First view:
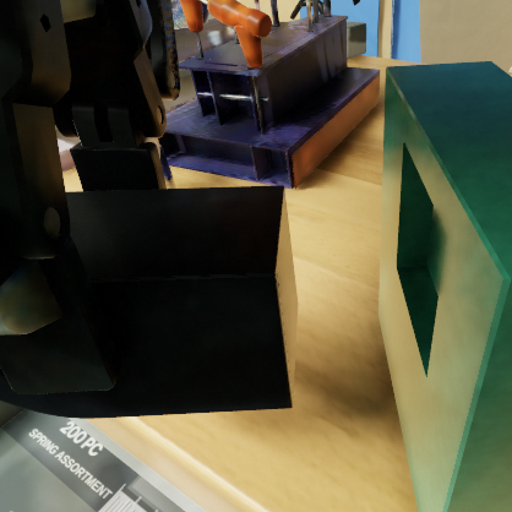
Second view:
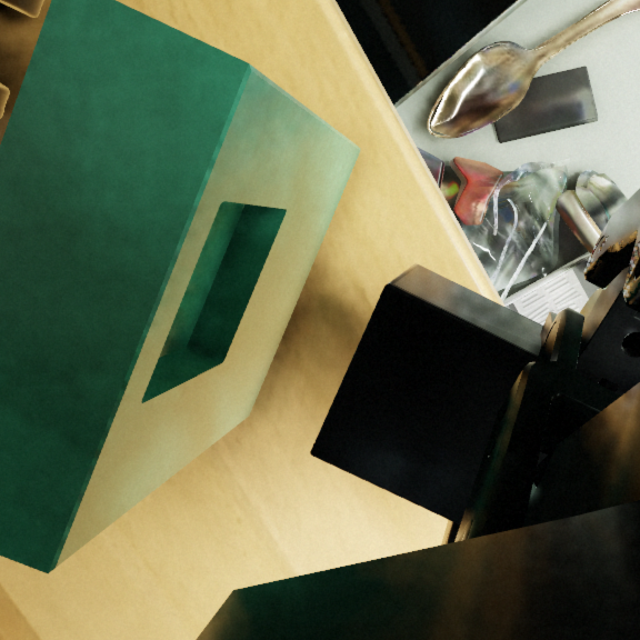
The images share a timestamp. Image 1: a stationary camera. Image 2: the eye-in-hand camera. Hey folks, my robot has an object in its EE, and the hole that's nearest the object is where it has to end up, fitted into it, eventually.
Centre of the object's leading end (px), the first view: (290, 291)
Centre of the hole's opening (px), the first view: (414, 256)
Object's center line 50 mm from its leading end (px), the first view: (107, 302)
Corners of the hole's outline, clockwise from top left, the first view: (403, 140), (447, 234), (426, 378), (396, 268)
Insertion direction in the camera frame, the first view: [1.00, -0.07, 0.05]
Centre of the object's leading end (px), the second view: (365, 348)
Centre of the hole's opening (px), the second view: (223, 294)
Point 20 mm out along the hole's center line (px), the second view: (303, 329)
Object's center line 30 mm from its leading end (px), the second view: (472, 397)
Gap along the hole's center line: 34.4 mm
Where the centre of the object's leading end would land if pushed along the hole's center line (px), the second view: (237, 292)
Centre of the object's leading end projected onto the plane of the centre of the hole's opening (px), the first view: (412, 282)
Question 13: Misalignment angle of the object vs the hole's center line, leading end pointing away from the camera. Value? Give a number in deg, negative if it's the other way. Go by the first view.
-1.0
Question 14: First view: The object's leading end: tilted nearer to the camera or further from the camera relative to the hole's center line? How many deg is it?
Nearer, 1.0°
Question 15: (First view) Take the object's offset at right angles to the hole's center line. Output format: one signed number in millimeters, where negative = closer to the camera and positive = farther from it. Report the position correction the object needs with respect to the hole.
-6.3
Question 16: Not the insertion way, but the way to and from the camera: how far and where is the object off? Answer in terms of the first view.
6.3 mm too far from the camera
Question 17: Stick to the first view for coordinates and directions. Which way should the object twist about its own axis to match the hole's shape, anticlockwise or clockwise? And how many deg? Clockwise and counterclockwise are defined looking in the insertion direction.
Clockwise, 4.0°
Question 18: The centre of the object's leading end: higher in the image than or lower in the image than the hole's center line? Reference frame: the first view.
Lower
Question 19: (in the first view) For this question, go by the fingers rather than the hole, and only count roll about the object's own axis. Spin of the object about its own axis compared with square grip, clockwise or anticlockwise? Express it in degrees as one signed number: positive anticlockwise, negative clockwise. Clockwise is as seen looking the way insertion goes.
-0.5
